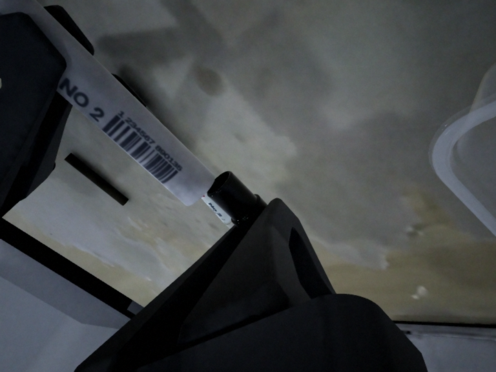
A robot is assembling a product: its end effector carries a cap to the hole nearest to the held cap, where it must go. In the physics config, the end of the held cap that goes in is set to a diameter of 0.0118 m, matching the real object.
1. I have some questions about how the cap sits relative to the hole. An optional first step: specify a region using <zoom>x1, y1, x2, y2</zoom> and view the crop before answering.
<zoom>170, 130, 280, 240</zoom>
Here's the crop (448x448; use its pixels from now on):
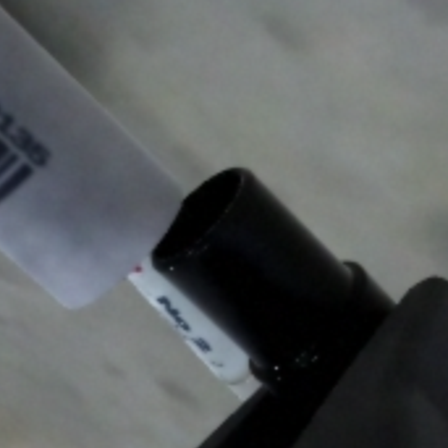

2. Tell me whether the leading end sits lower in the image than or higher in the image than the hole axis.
Higher

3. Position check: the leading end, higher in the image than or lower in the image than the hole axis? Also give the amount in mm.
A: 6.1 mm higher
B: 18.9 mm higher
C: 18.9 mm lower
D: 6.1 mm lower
A
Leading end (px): (196, 214)
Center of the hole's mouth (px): (123, 244)
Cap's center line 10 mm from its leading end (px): (274, 288)
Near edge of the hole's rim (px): (138, 261)
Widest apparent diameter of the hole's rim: 144 px
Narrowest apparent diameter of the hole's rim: 42 px
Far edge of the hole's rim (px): (110, 229)
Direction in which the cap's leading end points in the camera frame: [-0.65, -0.66, -0.39]
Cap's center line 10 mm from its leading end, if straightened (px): (274, 289)
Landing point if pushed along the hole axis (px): (173, 191)
